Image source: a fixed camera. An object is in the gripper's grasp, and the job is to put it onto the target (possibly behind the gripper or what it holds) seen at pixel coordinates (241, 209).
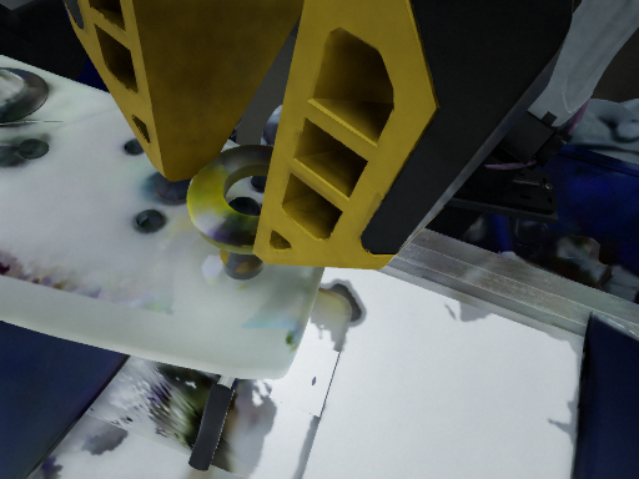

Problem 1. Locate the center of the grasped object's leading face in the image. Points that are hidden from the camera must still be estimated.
(258, 202)

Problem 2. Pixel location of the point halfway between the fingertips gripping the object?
(227, 212)

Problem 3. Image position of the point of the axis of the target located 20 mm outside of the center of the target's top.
(237, 160)

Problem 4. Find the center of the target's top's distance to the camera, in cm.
10.6 cm

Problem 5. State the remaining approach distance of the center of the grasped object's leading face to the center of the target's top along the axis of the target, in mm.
2.3 mm

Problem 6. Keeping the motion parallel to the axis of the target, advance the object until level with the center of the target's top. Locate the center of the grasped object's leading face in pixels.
(258, 206)

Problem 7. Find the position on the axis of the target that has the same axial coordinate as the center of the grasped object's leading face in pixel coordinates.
(241, 204)

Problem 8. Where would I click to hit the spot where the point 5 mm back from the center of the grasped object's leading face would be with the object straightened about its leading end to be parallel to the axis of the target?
(258, 191)

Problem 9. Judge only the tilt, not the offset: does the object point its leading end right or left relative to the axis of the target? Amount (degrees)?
0 deg

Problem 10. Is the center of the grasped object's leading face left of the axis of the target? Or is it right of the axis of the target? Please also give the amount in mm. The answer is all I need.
4.8 mm right

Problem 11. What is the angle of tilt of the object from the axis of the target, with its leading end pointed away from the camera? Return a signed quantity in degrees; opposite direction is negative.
+1

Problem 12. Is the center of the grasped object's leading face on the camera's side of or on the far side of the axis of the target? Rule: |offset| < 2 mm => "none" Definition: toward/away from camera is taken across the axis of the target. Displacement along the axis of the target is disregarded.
none

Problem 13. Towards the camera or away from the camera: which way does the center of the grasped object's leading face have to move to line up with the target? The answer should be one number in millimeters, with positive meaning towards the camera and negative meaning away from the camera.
+0.9

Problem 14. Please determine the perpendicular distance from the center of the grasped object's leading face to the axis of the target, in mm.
4.9
